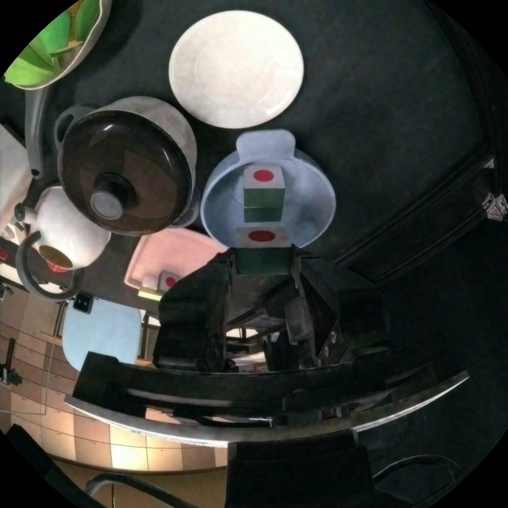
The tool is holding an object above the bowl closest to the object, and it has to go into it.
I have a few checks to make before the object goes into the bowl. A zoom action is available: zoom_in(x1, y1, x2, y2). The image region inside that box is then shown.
zoom_in(110, 70, 380, 340)
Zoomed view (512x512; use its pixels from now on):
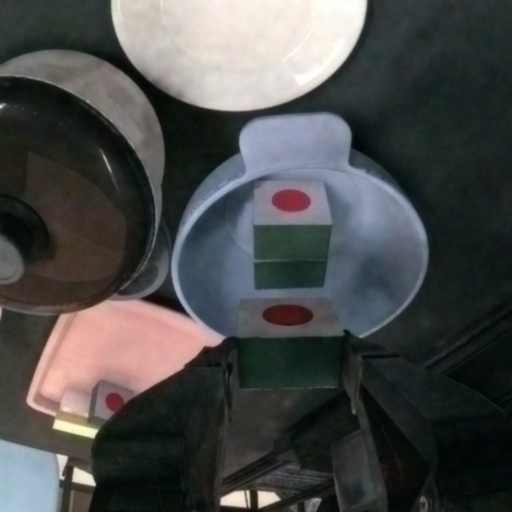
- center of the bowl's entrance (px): (303, 279)
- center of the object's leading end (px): (284, 320)
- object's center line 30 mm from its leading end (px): (289, 355)
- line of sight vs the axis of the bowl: 46.1°
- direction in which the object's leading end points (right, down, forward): [-0.03, -0.47, 0.88]
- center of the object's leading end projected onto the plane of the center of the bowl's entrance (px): (280, 280)

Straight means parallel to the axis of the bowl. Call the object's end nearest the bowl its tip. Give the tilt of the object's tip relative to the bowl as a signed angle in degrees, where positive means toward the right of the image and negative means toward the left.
-1.8°

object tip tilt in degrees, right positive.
-1.8

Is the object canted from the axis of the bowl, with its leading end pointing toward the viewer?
no

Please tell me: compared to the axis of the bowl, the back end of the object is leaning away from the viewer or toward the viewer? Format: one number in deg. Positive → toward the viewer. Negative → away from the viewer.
27.4

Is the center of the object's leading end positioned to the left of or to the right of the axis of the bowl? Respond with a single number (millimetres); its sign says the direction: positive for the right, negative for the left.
-10.4

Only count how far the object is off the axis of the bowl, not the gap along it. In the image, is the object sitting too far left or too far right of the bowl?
Left
